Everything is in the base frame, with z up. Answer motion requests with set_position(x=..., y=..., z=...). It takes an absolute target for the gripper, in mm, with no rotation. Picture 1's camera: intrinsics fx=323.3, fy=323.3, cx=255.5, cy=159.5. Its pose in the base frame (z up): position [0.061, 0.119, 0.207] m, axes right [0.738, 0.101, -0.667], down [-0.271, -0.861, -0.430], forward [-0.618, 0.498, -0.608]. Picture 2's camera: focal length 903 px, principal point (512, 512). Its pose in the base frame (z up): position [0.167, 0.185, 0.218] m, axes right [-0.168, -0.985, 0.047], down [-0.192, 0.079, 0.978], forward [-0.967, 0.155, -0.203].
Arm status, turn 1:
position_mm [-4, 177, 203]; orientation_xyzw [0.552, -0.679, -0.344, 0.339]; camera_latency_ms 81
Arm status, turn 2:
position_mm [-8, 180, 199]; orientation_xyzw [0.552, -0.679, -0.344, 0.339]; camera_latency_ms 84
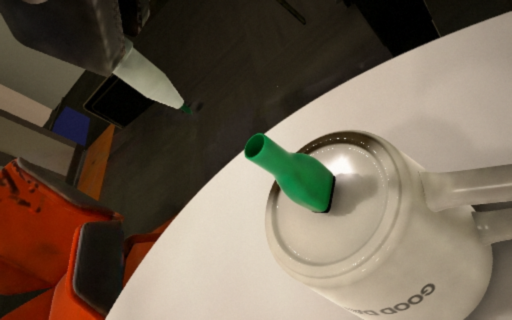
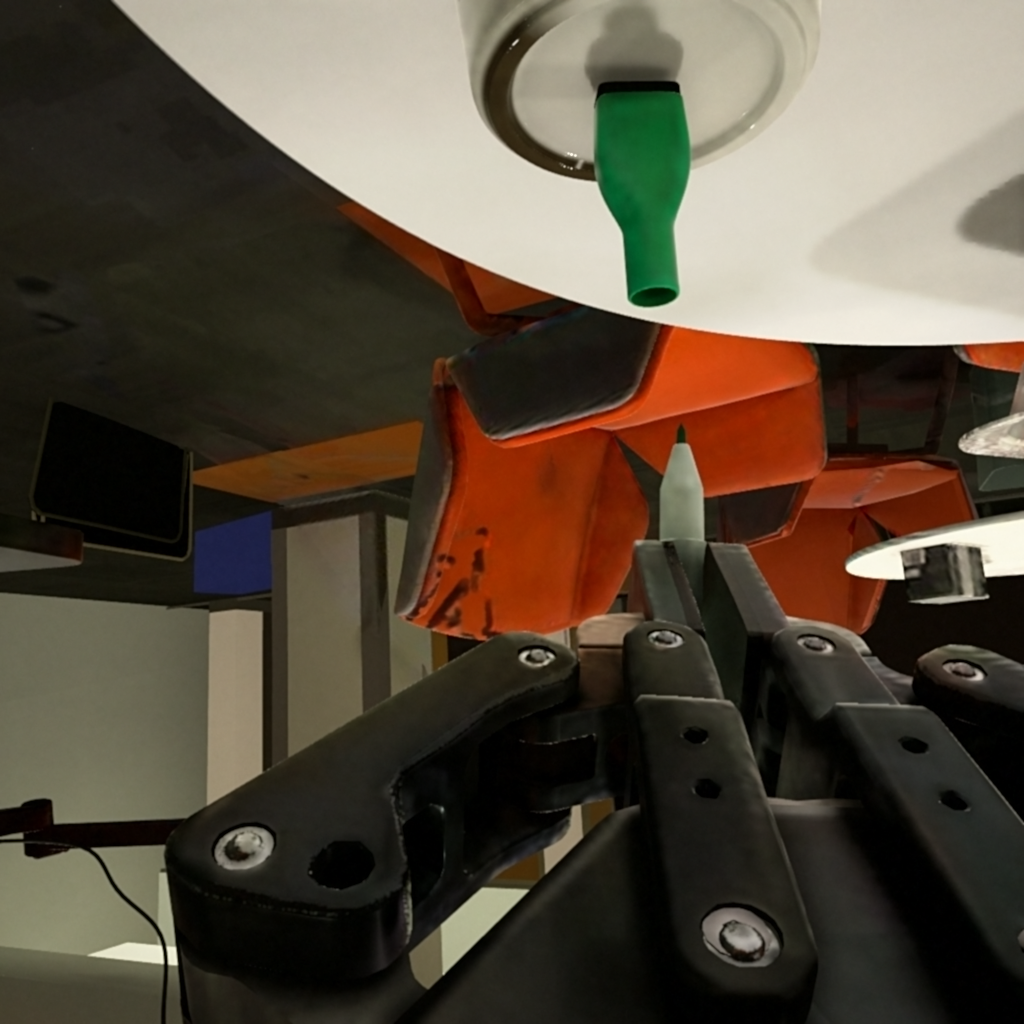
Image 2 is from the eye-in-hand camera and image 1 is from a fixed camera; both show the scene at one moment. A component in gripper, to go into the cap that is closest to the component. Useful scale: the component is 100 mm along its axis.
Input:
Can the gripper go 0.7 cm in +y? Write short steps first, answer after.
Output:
Now at [-8, 180, 199]
Move by [0, 7, 0]
x: -8 + 0 = -8
y: 180 + 7 = 187
z: 199 + 0 = 199
Answer: set_position(x=-8, y=187, z=199)
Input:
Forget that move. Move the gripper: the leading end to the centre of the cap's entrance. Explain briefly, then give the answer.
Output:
Now at [-8, 180, 199]
Move by [0, 3, -27]
x: -8 + 0 = -8
y: 180 + 3 = 183
z: 199 - 27 = 172
Answer: set_position(x=-8, y=183, z=172)
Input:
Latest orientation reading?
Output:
[0.552, -0.679, -0.344, 0.339]
